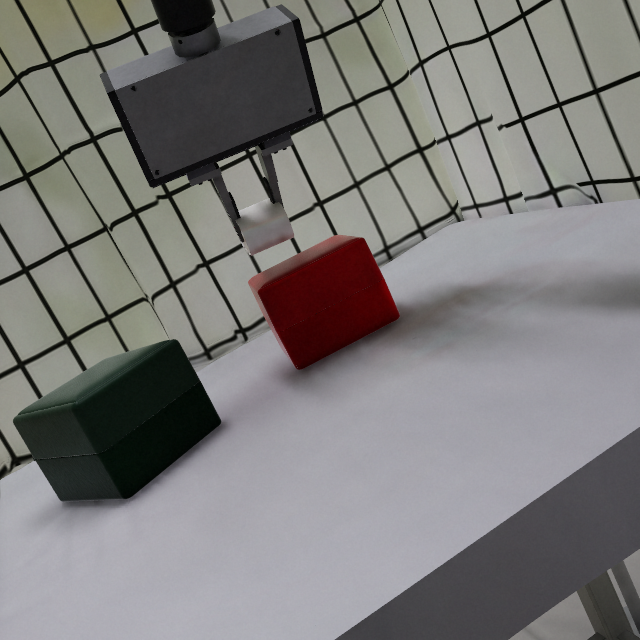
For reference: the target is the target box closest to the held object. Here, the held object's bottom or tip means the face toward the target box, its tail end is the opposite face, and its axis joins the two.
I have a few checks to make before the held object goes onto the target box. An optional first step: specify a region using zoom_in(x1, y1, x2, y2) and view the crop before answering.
zoom_in(200, 140, 420, 360)
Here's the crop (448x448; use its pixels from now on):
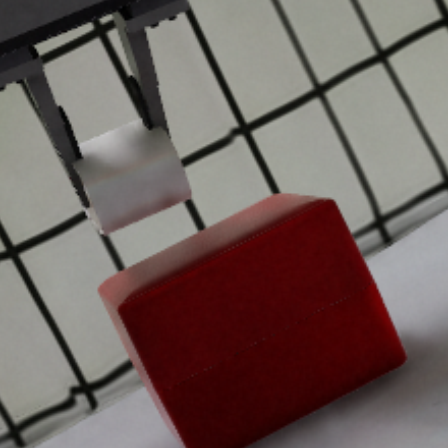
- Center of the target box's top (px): (204,238)
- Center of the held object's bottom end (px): (139,210)
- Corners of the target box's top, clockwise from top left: (109,274), (269,193), (310,198), (129,290)
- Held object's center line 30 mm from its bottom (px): (114,149)
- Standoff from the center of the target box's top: 22.5 mm
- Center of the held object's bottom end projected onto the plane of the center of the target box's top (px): (161,255)
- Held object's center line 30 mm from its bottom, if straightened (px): (109,150)
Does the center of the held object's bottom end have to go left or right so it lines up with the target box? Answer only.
Right
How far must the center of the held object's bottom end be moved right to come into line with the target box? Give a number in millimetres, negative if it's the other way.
20.6
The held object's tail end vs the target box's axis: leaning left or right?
Right
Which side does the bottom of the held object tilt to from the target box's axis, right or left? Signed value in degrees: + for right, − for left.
-5
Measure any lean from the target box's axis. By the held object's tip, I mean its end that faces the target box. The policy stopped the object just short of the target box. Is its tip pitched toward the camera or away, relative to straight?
Its tip is pitched away from the camera.
